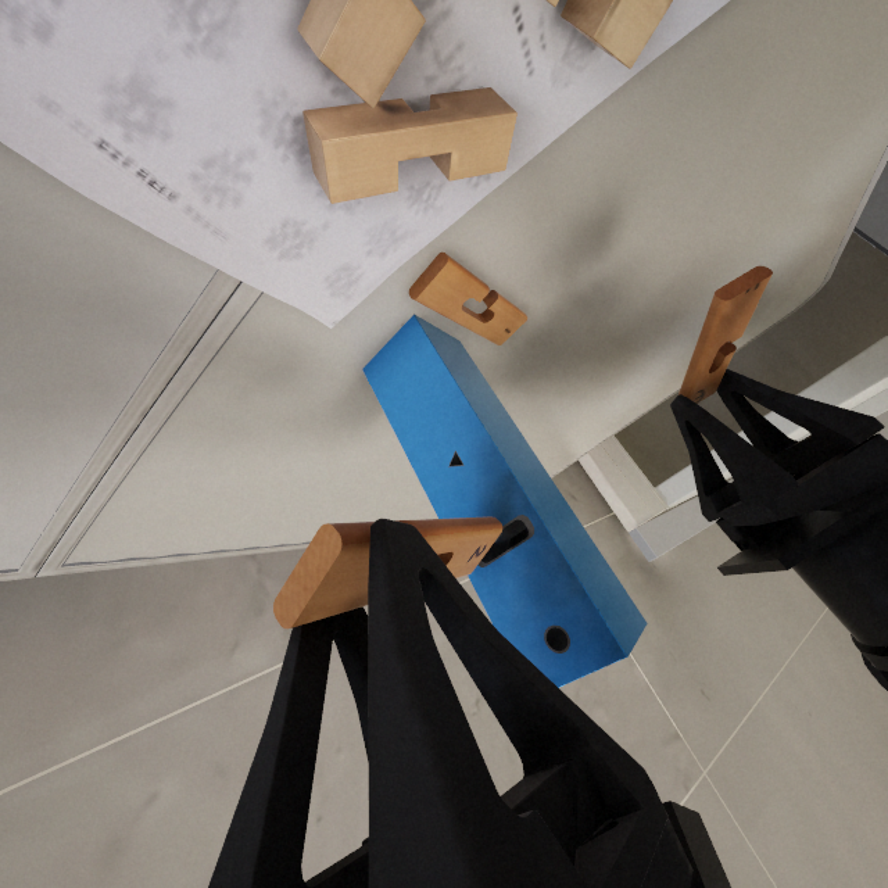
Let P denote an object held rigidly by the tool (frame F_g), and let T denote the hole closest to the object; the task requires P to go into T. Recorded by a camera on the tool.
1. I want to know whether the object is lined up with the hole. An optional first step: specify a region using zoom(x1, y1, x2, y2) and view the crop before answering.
zoom(250, 410, 600, 760)
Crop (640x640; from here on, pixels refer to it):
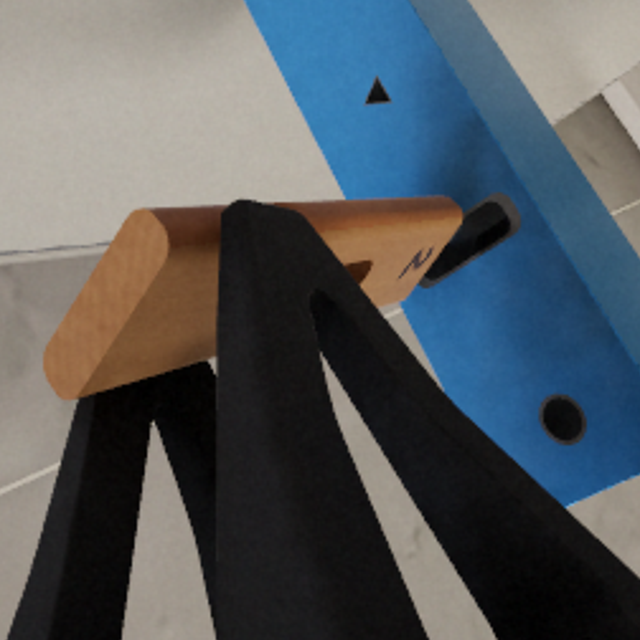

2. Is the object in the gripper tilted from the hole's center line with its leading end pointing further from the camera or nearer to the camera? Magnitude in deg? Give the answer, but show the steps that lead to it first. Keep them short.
If it were straight, the object would be seen about 29° from end-on
It's seen about 26° from end-on
Its rear end leans 29 - 26 = 3° nearer to the camera, so its leading end points further from the camera
Answer: 3 degrees further

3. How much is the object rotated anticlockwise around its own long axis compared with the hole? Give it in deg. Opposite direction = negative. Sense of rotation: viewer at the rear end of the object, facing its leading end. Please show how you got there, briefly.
Across its leading end, its midline runs from (407, 236) to (433, 261)
Matched to the hole, that would run from (411, 232) to (429, 265)
So it's rolled about 19° anticlockwise
Answer: 19

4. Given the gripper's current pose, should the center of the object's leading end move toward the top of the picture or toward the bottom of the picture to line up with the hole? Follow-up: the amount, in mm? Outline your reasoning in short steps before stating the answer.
Leading end at (420, 249), hole at (461, 241)
Gap along the axis ≈ 21.7 mm
Pushed straight in, it lands at (461, 240)
Its miss has a component of 0.7 px toward the top of the picture
Scale that way ≈ 4.09 px/mm
Offset = 0.7 / 4.09 = 0.2 mm
Answer: 0.2 mm down

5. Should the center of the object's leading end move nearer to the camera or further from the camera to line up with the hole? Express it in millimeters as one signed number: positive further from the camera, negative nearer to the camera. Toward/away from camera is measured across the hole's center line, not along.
0.2

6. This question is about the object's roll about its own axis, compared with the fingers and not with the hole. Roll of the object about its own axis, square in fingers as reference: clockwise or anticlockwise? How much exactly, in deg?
21 degrees anticlockwise
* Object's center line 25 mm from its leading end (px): (366, 258)
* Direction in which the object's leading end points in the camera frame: [0.50, 0.13, 0.85]
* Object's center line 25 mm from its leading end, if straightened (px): (360, 261)
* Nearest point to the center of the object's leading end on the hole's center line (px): (419, 250)
